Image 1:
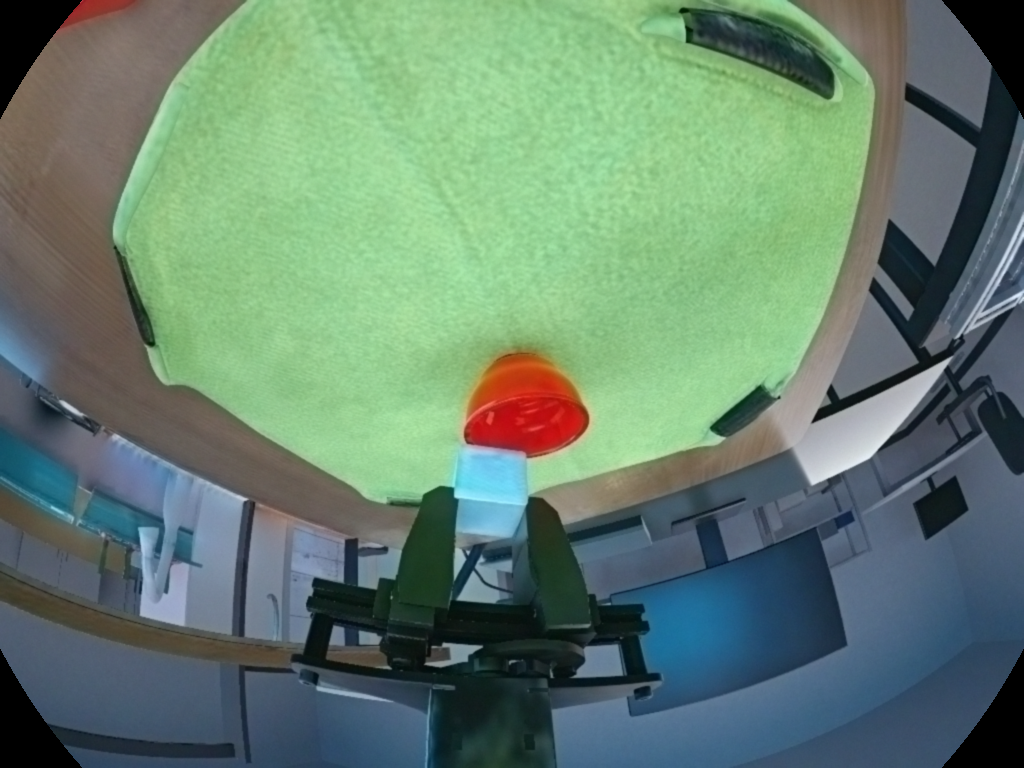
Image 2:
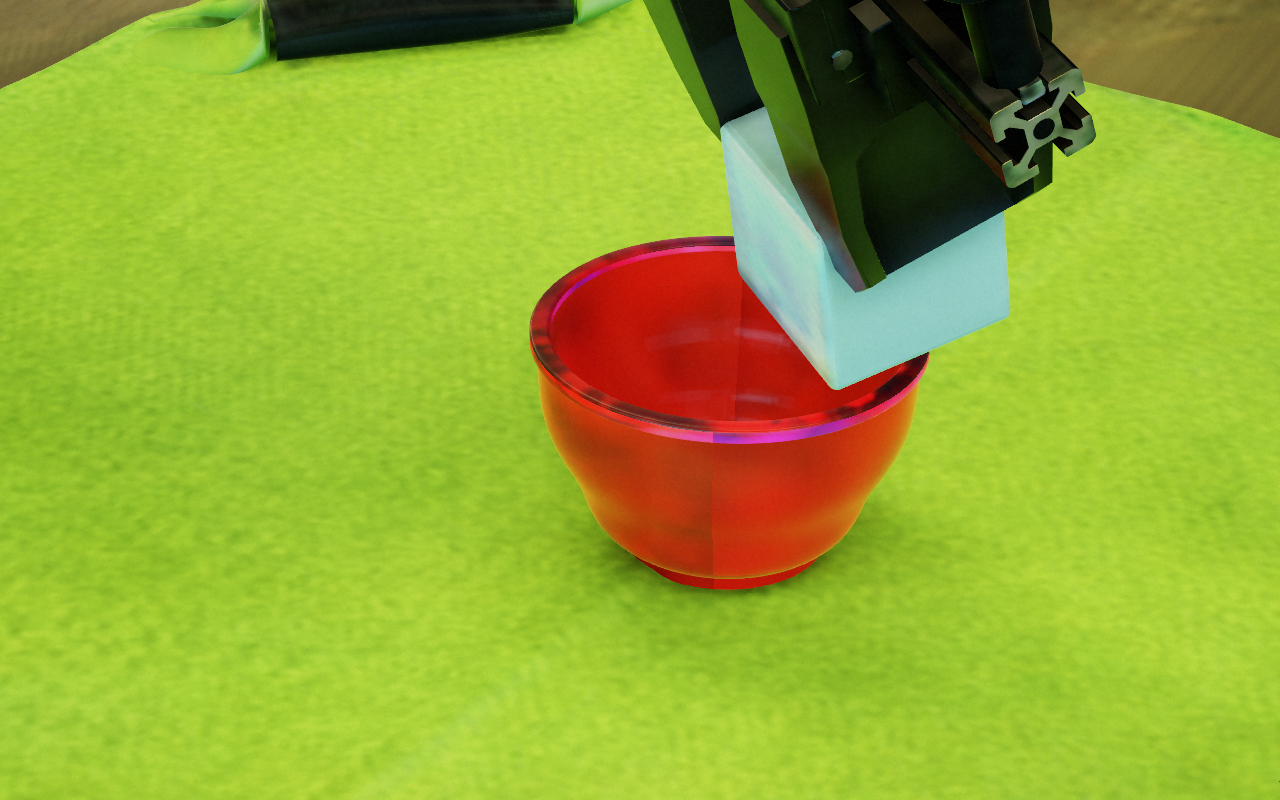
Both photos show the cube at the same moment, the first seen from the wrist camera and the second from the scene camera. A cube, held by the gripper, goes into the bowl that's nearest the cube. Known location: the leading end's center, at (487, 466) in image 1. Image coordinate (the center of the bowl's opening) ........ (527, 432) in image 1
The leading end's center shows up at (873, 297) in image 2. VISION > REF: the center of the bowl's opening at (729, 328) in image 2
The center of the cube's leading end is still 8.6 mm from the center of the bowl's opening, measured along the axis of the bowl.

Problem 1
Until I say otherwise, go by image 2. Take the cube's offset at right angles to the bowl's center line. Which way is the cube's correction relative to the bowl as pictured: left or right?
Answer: Left

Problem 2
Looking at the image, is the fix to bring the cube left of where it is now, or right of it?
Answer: The fix is to bring it left.

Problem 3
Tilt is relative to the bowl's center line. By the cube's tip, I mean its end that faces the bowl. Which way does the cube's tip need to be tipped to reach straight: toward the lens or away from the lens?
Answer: Toward the lens, by 14°.

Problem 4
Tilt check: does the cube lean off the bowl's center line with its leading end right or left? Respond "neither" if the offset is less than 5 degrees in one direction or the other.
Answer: right

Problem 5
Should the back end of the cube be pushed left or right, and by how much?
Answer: Right, 7°

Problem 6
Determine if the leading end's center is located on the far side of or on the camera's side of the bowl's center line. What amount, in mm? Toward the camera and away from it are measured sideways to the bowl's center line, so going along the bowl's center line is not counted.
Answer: 6.6 mm to the camera's side

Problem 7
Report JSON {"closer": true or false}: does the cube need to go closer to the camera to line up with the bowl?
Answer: {"closer": false}
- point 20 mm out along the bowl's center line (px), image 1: (535, 481)
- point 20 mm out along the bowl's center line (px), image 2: (735, 176)
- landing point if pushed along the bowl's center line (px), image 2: (869, 362)
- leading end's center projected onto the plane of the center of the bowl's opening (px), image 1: (485, 446)
